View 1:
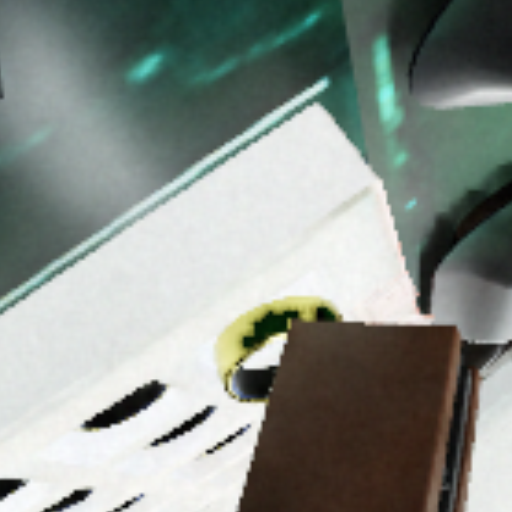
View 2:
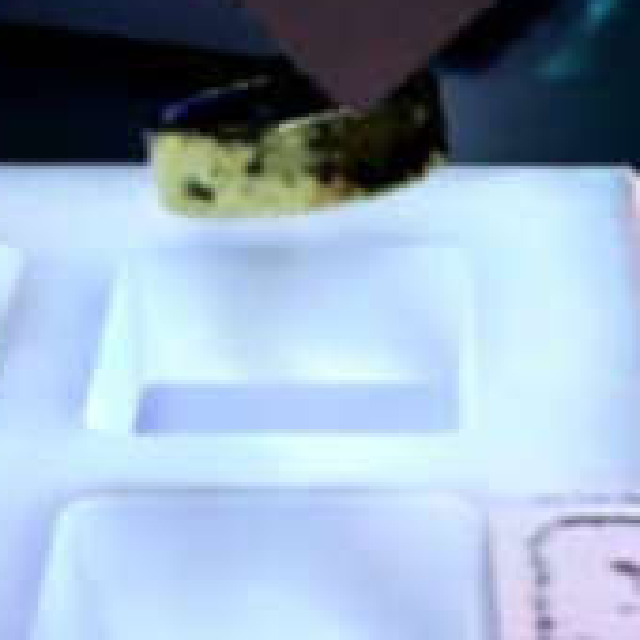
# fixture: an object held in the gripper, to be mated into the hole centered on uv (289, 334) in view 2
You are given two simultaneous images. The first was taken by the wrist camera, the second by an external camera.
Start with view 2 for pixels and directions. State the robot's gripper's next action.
Swing the object's rear end 8 degrees right and 15 degrees to the near side, pivoting on its leading end. Move the object 2 mm left and 14 mm to the near side. Then push it straight in.
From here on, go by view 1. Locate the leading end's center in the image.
(276, 334)
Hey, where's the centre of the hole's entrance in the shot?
(272, 326)
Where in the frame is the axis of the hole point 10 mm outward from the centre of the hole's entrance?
(301, 369)
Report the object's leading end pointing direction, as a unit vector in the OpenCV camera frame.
[-0.38, -0.65, 0.66]
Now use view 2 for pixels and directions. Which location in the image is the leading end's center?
(305, 183)
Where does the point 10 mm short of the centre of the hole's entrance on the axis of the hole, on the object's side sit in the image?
(285, 216)
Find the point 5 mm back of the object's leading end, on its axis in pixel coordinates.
(295, 122)
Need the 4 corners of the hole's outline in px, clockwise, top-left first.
(127, 248), (466, 248), (473, 431), (84, 432)
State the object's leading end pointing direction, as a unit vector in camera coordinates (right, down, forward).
[0.14, 0.97, 0.21]
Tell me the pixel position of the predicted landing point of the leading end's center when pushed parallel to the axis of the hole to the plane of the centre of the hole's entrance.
(306, 248)
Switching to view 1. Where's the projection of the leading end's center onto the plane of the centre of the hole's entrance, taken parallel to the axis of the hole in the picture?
(258, 308)
